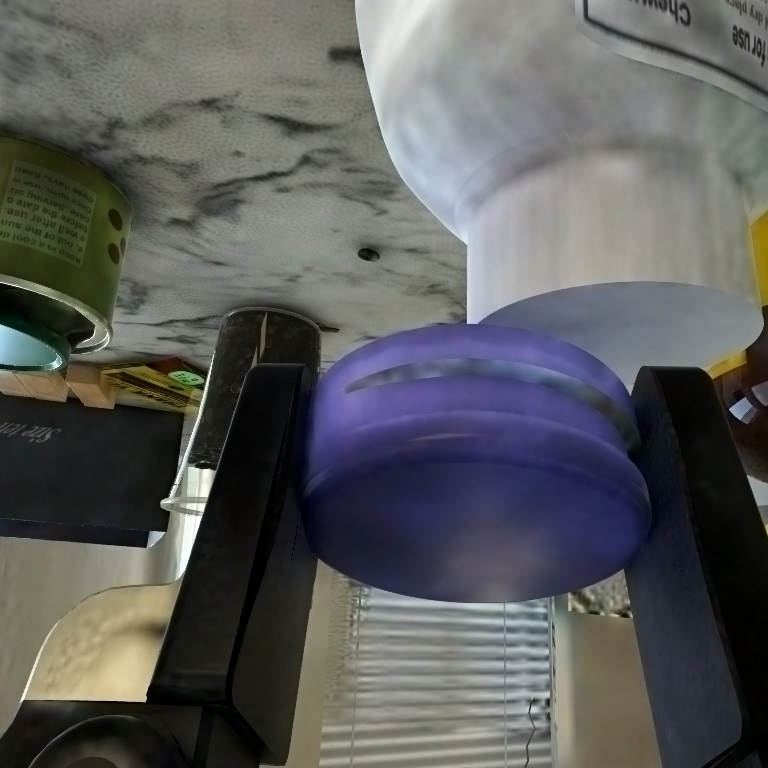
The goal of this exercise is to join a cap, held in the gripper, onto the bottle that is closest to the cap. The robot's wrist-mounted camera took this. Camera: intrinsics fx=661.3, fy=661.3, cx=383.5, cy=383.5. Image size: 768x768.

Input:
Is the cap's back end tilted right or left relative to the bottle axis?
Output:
Right
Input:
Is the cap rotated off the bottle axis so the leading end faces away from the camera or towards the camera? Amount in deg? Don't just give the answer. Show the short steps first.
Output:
If it were straight, the cap would be seen about 76° from end-on
It's seen about 57° from end-on
Its back end leans 76 - 57 = 19° towards the camera, so its leading end points away from the camera
Answer: Away, 19°
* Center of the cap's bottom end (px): [466, 430]
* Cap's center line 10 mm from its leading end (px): [467, 504]
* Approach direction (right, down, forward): [0.05, -0.95, 0.31]
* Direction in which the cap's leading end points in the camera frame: [0.07, -0.80, 0.60]
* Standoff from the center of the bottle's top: 11.6 mm
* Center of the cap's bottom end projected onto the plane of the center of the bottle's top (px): [467, 342]
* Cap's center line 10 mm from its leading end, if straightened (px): [466, 512]
